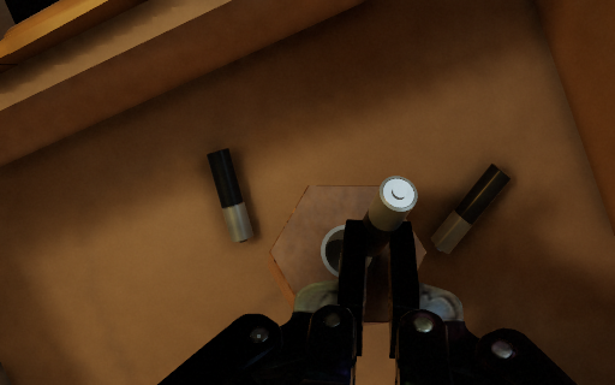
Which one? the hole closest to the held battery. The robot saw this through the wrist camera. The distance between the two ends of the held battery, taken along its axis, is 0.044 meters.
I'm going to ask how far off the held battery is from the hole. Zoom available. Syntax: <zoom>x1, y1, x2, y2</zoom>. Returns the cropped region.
<zoom>320, 140, 480, 300</zoom>
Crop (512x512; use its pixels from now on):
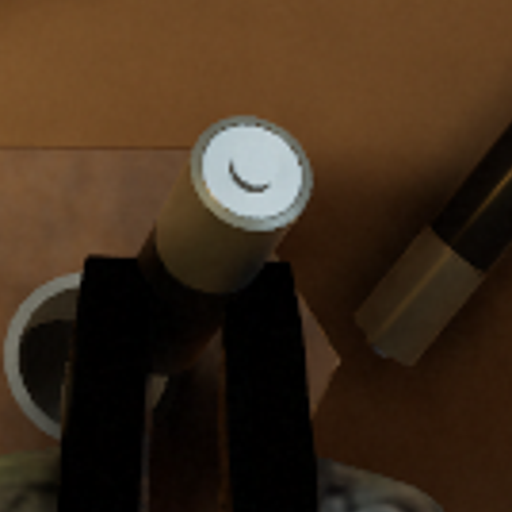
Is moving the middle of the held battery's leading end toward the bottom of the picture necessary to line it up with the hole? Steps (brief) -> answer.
Leading end at (156, 329), hole at (93, 359)
Gap along the axis ≈ 0.7 mm
Pushed straight in, it lands at (155, 330)
Its miss has a component of 29.4 px toward the top of the picture
Scale that way ≈ 9.49 px/mm
Offset = 29.4 / 9.49 = 3.1 mm
Answer: yes
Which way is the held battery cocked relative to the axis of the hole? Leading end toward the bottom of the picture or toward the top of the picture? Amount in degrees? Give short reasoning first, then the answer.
Leading end at (156, 329)
30 mm back along its center line: (219, 226)
If it were straight, that would be at (213, 276)
The difference has a component of 51.0 px toward the top of the picture
At about 10.92 px/mm, that's 51.0 / 10.92 = 4.7 mm
Its tail end leans asin(4.7 / 30) = 9° that way, so its leading end points toward the bottom of the picture
Answer: down, 9°
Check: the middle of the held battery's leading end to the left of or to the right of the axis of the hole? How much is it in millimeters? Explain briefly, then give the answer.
Leading end at (156, 329), hole at (93, 359)
Gap along the axis ≈ 0.7 mm
Pushed straight in, it lands at (155, 330)
Its miss has a component of 62.4 px to the right
Scale that way ≈ 9.4 px/mm
Offset = 62.4 / 9.4 = 6.6 mm
Answer: right, 6.6 mm
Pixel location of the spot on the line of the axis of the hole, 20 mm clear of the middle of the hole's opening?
(122, 329)
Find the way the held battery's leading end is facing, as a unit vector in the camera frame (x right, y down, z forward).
[-0.10, 0.39, 0.92]
